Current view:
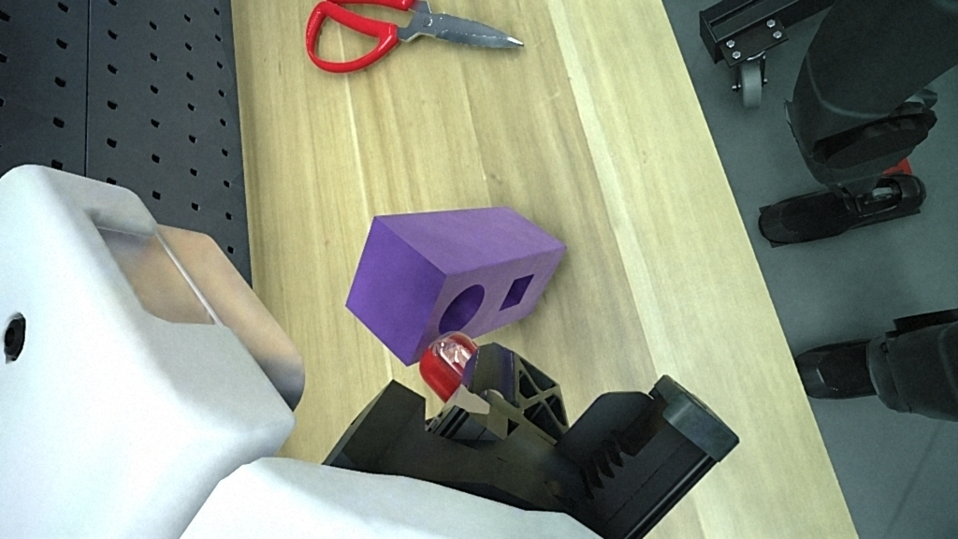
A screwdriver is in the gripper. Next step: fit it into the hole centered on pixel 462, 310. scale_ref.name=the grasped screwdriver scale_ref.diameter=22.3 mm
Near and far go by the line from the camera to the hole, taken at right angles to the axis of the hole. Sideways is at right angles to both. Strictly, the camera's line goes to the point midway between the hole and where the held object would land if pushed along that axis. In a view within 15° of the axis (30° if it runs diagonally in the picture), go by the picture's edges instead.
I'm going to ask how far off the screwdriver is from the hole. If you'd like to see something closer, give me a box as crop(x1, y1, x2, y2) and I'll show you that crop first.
crop(320, 250, 540, 470)
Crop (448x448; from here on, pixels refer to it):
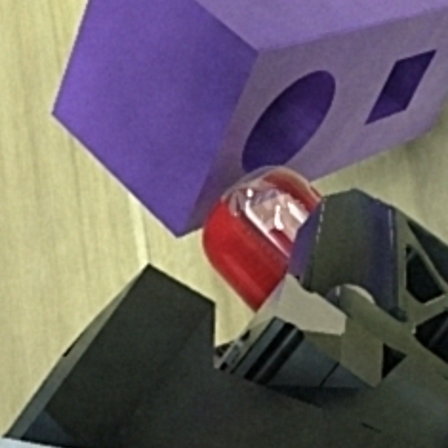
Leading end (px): (237, 200)
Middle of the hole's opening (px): (290, 124)
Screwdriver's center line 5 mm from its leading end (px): (256, 219)
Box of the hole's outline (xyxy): [241, 70, 335, 176]
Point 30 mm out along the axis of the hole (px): (410, 225)
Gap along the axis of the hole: 4 mm
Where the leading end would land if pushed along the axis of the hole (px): (221, 185)
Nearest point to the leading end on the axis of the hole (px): (306, 138)
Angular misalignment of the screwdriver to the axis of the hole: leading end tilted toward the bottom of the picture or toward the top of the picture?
Up
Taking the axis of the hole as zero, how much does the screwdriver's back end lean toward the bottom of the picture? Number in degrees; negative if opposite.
3.0
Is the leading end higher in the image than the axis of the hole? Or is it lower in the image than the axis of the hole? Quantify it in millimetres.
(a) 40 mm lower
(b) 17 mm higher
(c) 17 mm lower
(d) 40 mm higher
c
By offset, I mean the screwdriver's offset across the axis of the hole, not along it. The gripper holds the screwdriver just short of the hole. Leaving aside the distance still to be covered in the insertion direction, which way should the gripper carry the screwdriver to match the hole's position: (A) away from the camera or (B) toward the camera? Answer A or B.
A
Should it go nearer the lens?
No
